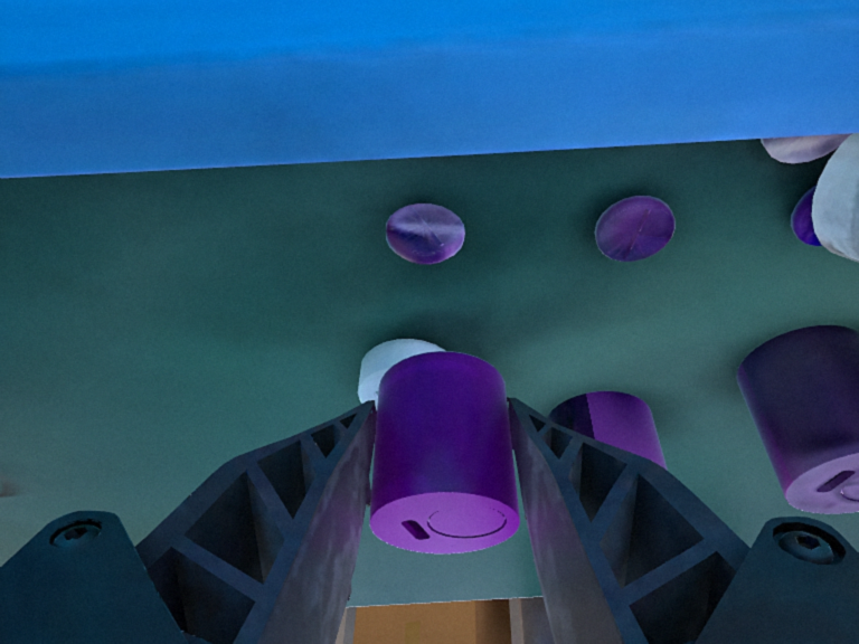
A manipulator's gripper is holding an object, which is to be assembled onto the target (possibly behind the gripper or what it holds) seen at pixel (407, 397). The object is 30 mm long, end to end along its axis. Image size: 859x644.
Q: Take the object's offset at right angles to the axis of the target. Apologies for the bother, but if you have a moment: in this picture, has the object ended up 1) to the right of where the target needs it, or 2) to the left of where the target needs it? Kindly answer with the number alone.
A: 1
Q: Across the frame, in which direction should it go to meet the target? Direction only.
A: left
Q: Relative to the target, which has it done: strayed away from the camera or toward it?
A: toward
